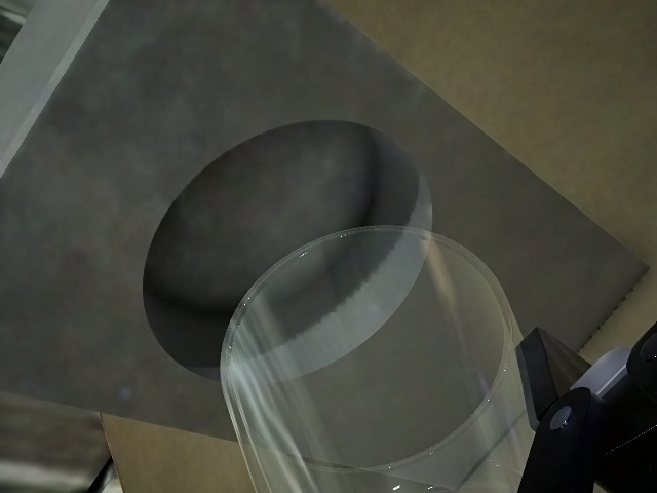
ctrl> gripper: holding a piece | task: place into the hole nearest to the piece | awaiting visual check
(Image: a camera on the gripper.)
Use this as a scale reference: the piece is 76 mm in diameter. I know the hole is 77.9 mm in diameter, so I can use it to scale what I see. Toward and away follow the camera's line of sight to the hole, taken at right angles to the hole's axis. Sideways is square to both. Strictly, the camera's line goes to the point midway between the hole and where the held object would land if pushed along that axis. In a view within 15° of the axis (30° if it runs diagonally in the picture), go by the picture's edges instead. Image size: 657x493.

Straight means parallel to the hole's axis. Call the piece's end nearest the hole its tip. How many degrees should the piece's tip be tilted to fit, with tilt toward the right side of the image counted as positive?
-10°
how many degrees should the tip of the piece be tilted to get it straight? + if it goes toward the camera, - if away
+16°
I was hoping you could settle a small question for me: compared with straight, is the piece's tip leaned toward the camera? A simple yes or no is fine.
No
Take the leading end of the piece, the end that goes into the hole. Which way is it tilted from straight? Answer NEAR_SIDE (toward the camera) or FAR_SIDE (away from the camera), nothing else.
FAR_SIDE
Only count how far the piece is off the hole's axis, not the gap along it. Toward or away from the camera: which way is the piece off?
Away from the camera
